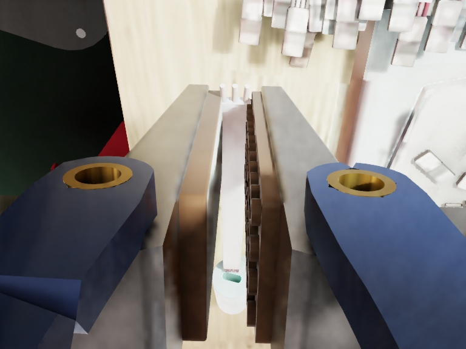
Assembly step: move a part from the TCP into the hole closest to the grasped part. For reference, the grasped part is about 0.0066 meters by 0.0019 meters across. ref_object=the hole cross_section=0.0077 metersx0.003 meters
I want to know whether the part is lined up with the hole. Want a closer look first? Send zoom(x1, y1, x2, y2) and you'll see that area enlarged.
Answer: zoom(170, 220, 270, 320)
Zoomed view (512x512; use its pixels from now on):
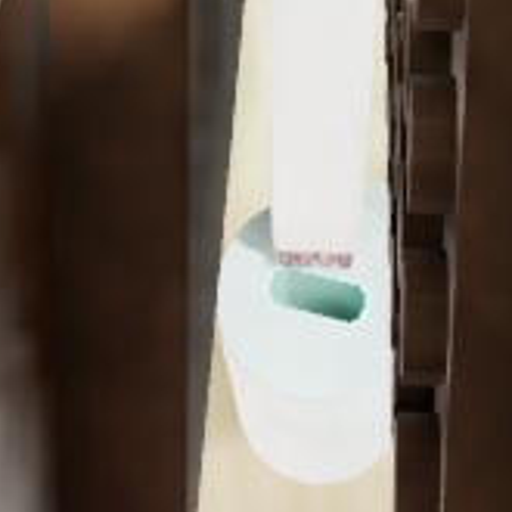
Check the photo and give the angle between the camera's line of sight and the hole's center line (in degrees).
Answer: 11°
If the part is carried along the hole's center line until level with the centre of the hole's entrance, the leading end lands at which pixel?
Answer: (316, 267)
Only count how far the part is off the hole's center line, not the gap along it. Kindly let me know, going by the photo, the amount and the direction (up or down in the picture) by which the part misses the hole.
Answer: Up, 2.1 mm
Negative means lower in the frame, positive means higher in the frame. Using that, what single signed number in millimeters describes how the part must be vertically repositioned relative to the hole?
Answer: -2.1 mm
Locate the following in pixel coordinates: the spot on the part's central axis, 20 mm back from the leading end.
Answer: (317, 169)
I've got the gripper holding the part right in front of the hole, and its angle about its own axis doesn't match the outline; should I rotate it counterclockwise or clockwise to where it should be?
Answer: Rotate it 13° clockwise.
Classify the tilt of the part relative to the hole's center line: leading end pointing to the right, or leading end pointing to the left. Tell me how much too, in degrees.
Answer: Left, 1°
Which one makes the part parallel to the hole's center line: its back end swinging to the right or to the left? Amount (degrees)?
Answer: Left, 1°
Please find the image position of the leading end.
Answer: (315, 260)
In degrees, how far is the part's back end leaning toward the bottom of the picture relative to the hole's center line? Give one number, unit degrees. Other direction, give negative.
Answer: -7
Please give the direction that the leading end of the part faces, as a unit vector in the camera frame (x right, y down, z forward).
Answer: [-0.01, 0.50, 0.87]
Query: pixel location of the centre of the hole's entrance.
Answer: (317, 294)
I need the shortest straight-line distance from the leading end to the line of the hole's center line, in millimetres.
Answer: 2.1 mm
